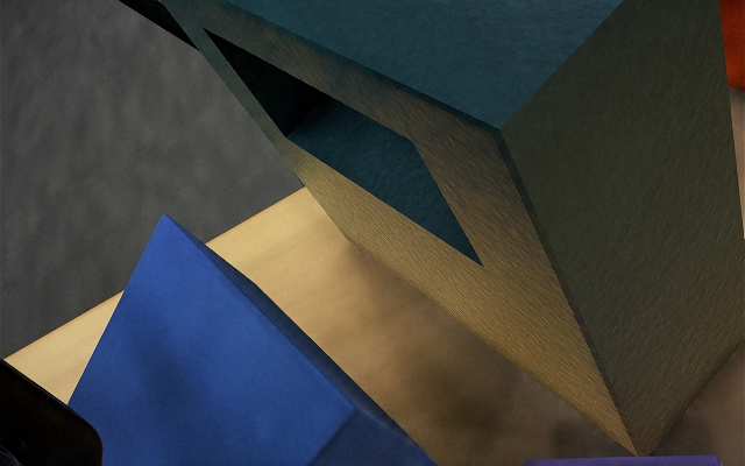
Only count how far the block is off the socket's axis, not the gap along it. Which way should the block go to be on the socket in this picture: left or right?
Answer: left
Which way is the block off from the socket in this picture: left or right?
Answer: right
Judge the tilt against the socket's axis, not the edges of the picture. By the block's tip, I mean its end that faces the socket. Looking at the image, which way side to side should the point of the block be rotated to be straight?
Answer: Right
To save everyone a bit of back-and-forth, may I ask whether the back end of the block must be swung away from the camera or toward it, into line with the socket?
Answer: Toward
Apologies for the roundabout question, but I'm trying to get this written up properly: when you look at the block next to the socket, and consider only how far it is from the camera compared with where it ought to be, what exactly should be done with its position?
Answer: Move it closer to the camera
